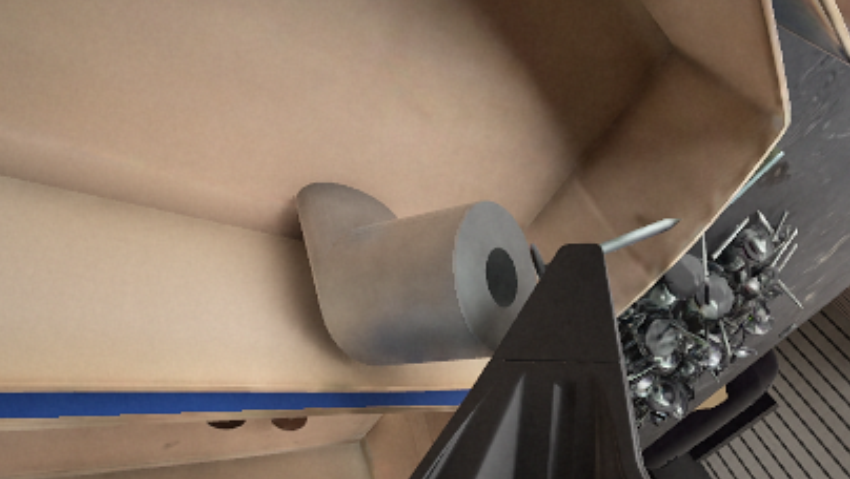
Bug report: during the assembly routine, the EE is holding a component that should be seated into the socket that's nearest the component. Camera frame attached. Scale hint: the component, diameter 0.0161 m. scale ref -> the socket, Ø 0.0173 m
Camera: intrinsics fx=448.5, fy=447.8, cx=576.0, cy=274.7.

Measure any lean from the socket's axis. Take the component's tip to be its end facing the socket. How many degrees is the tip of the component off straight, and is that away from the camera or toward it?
18°, toward the camera

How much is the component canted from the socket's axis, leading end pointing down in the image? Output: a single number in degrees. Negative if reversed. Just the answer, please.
12

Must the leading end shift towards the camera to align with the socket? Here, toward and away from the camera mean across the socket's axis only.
No

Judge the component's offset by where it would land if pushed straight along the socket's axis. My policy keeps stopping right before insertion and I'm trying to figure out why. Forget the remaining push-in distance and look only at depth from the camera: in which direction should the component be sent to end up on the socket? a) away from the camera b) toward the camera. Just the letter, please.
a

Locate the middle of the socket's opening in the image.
(502, 277)

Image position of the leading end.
(537, 273)

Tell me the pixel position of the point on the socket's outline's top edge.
(497, 246)

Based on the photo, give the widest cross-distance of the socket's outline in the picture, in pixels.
61 px

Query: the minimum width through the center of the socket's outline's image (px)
31 px

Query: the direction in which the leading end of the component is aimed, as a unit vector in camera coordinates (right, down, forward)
[-0.93, 0.35, 0.04]

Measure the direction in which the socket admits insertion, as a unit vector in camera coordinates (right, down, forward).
[-0.93, 0.13, 0.34]

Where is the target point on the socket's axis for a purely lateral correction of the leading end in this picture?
(542, 271)

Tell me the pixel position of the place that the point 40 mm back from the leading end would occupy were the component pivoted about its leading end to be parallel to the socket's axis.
(691, 250)

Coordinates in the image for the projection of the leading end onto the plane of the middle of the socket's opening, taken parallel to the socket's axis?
(496, 279)

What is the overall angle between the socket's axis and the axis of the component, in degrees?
22 degrees
